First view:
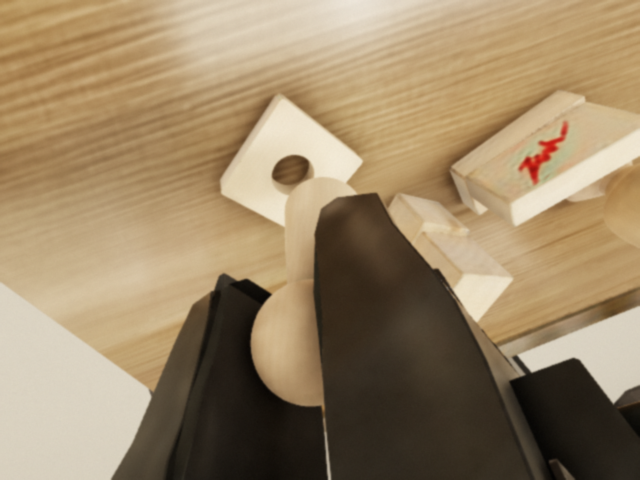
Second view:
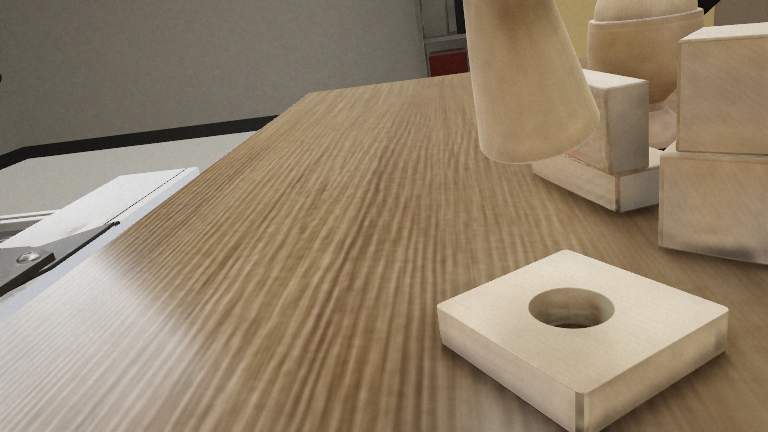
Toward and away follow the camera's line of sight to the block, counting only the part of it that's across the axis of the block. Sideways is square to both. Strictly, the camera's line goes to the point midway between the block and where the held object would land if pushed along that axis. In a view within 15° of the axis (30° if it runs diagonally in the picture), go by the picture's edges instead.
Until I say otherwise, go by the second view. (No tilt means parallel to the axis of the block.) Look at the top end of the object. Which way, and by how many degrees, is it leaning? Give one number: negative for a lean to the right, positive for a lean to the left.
+9°

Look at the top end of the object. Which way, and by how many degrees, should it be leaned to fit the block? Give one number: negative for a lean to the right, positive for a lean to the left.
-9°

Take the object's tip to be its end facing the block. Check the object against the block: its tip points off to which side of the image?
Right

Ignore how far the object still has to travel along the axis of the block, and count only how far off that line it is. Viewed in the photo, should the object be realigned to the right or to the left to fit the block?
Right

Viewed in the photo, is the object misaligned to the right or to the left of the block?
Left

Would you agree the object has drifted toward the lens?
No

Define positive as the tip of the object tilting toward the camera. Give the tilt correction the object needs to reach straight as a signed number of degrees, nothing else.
17
